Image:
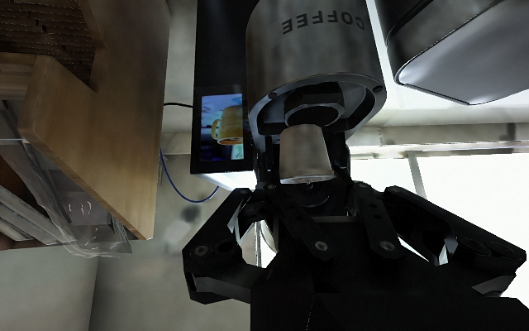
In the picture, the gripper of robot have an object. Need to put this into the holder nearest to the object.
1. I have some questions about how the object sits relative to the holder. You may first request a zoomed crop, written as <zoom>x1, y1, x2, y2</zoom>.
<zoom>260, 70, 410, 220</zoom>
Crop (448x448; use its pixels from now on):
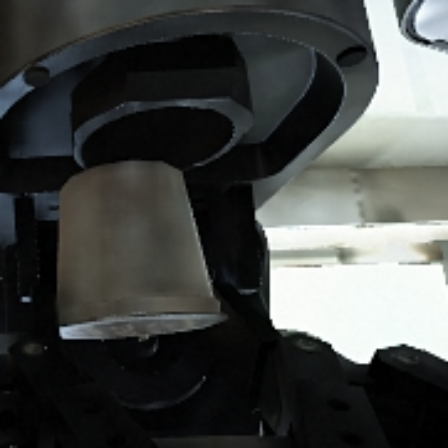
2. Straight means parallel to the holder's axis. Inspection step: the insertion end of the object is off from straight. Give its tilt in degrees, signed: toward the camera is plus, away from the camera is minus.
2°
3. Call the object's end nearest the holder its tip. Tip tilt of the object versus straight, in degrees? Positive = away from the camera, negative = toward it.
-2°
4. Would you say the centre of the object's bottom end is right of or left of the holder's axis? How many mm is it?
left, 11.7 mm
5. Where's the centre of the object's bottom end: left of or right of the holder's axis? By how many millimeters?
left, 11.7 mm
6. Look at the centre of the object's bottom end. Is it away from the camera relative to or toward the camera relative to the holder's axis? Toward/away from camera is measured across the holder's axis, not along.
toward
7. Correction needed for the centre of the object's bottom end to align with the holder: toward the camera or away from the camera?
away
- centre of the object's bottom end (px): [120, 184]
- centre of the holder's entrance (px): [155, 144]
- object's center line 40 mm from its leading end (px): [134, 313]
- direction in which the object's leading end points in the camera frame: [-0.06, -0.98, 0.20]
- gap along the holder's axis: 12.7 mm
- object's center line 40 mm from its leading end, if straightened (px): [134, 313]
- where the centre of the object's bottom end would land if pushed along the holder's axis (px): [116, 146]
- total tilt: 2 deg
